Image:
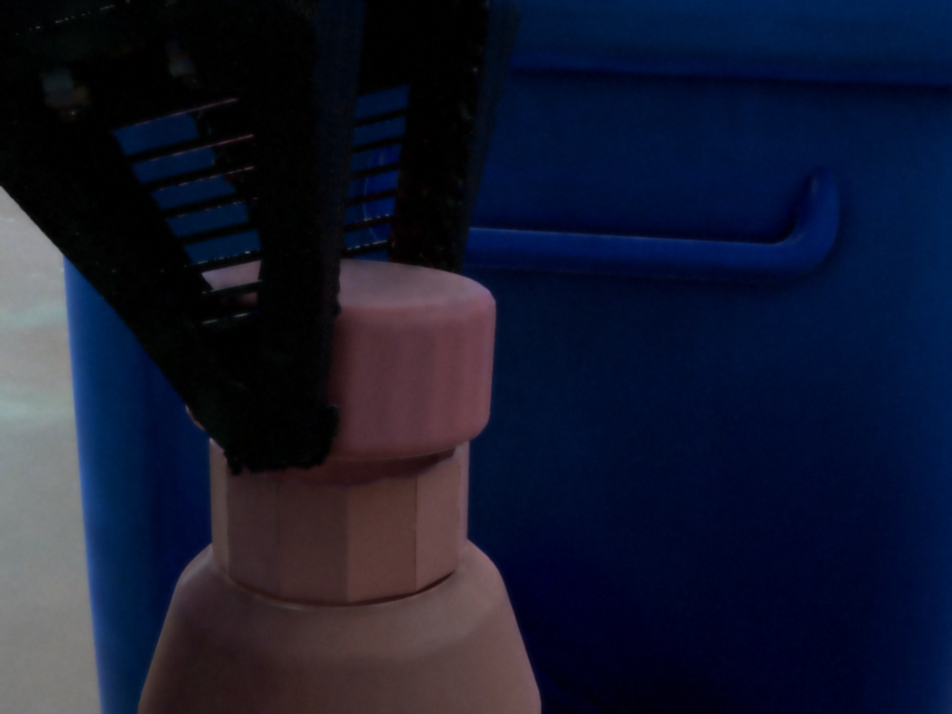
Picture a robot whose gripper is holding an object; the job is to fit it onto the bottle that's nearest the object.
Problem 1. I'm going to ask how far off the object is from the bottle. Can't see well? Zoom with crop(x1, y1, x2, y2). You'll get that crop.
crop(70, 194, 590, 714)
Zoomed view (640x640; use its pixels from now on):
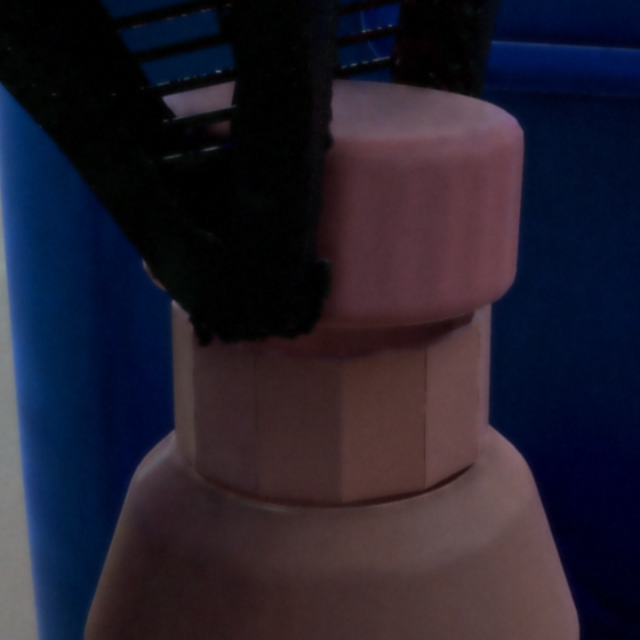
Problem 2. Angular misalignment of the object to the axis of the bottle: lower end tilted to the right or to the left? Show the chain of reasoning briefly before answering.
Lower end at x=329, y=281
20 mm back along its center line: x=335, y=145
If it were straight, that would be at x=329, y=149
The difference has a component of 6.4 px to the right
At about 7.05 px/mm, that's 6.4 / 7.05 = 0.9 mm
Its rear end leans asin(0.9 / 20) = 3° that way, so its lower end points to the left
Answer: Left
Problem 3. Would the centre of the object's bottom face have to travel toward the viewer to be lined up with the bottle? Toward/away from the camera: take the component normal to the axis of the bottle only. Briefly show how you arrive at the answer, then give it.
Lower end at x=329, y=281, bottle at x=332, y=298
Gap along the axis ≈ 6.5 mm
Pushed straight on, it lands at x=329, y=323
Its miss has a component of 24.7 px toward the viewer
Scale that way ≈ 2.47 px/mm
Offset = 24.7 / 2.47 = 10.0 mm
Answer: No
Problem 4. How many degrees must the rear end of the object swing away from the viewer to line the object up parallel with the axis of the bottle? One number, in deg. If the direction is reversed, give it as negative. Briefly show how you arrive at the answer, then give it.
Lower end at x=329, y=281
20 mm back along its center line: x=335, y=145
If it were straight, that would be at x=329, y=149
The difference has a component of 4.2 px away from the viewer
At about 2.05 px/mm, that's 4.2 / 2.05 = 2.0 mm
Its rear end leans asin(2.0 / 20) = 6° that way, so its lower end points toward the viewer
Answer: -6
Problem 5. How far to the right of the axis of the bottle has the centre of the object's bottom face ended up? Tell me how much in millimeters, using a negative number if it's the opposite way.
-0.4
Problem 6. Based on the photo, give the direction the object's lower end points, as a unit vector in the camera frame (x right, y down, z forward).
[-0.06, 0.98, 0.21]
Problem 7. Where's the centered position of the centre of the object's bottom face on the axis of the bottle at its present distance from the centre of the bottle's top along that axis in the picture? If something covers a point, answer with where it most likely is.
x=332, y=257
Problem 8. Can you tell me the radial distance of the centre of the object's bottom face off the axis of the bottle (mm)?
10.0
